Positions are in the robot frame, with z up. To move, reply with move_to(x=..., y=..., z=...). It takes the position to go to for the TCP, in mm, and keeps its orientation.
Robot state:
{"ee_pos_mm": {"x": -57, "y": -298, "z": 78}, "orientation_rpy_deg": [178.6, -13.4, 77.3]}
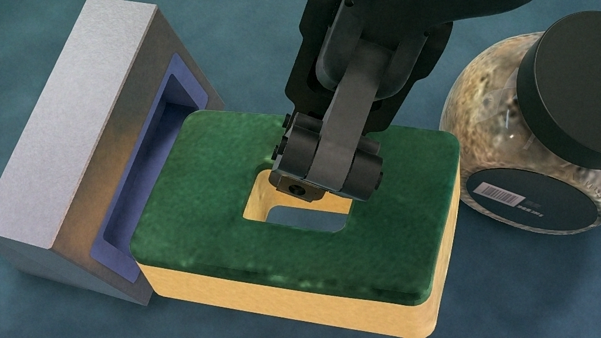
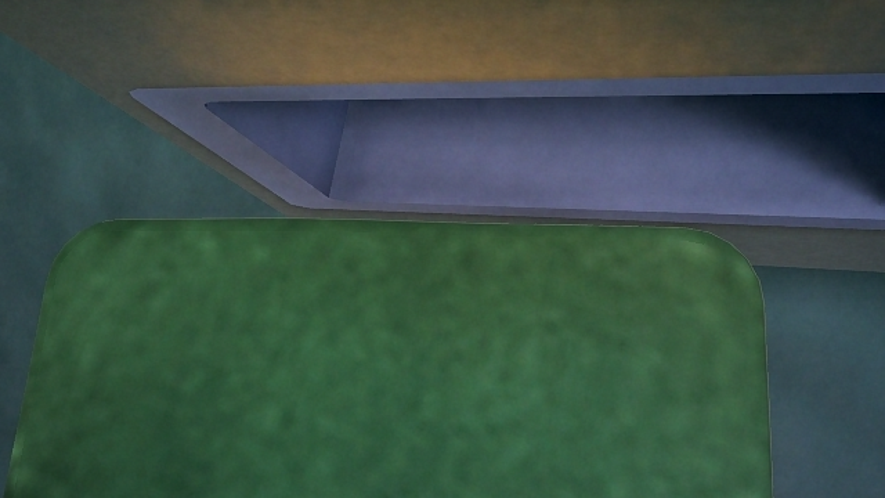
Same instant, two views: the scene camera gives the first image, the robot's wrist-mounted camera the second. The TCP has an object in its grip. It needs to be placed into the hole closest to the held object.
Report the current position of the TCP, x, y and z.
{"x": -57, "y": -298, "z": 78}
